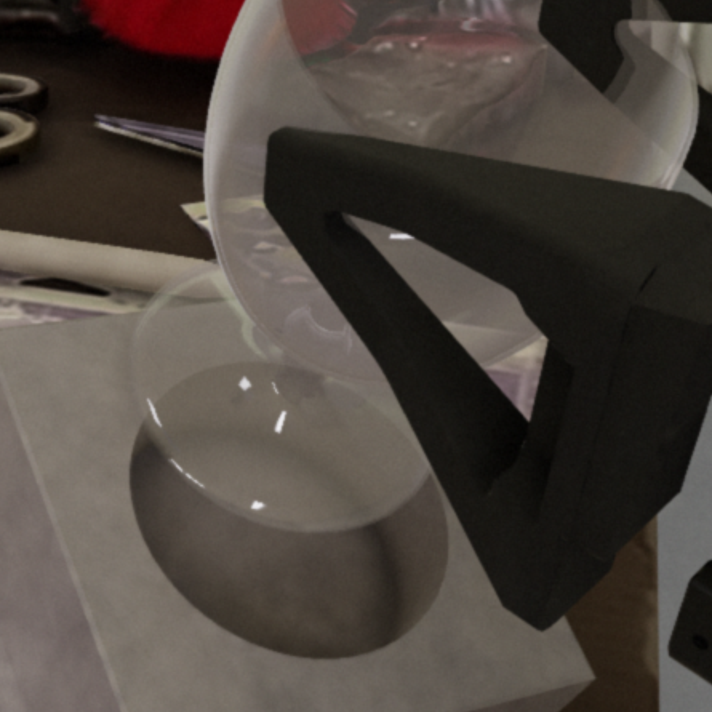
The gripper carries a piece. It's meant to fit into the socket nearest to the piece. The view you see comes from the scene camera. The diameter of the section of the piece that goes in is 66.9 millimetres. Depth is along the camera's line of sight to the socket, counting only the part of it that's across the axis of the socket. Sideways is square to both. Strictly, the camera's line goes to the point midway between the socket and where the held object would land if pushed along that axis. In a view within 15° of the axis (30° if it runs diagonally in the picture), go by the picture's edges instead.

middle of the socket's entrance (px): [292, 502]
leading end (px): [287, 389]
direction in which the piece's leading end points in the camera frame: [-0.29, 0.56, 0.78]
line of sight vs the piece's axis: 38 degrees
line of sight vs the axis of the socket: 38 degrees
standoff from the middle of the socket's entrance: 7 mm
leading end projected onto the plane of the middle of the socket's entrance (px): [275, 406]
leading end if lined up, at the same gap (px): [304, 486]

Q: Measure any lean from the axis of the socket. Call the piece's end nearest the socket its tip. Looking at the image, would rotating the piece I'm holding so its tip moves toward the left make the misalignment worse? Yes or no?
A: No

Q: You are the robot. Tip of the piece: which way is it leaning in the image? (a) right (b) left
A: a

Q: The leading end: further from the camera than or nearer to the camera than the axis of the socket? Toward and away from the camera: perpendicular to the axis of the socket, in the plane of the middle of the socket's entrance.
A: further

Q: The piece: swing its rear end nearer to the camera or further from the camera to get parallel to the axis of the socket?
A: further

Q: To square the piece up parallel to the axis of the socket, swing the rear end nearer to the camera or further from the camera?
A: further
